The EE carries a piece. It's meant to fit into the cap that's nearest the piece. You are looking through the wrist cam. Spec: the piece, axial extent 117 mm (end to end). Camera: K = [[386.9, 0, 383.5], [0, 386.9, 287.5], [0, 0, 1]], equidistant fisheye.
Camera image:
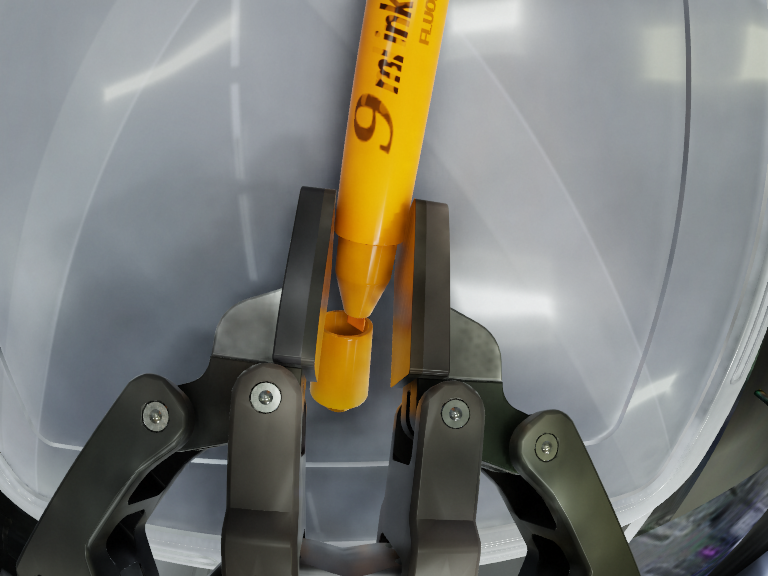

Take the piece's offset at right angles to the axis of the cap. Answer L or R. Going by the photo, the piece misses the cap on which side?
R
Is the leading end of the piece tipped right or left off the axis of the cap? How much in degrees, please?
Left, 2 degrees
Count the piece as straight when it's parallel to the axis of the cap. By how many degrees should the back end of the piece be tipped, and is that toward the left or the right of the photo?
2°, toward the left.
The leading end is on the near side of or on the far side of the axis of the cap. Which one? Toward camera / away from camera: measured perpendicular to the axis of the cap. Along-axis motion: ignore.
Near side
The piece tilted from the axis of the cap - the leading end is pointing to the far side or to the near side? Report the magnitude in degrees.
0 degrees
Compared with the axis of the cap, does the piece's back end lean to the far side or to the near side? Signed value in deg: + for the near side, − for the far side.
0
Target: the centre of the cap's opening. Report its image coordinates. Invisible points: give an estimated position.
(344, 323)
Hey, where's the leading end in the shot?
(357, 329)
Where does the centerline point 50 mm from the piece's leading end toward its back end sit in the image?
(387, 134)
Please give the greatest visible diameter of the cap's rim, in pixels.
48 px
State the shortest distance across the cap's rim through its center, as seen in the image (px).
24 px
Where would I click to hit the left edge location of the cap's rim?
(320, 320)
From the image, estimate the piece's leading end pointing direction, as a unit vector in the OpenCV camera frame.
[-0.16, 0.90, 0.40]
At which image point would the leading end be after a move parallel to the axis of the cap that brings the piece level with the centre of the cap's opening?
(356, 336)
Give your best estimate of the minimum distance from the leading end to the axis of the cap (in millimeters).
7.3 mm
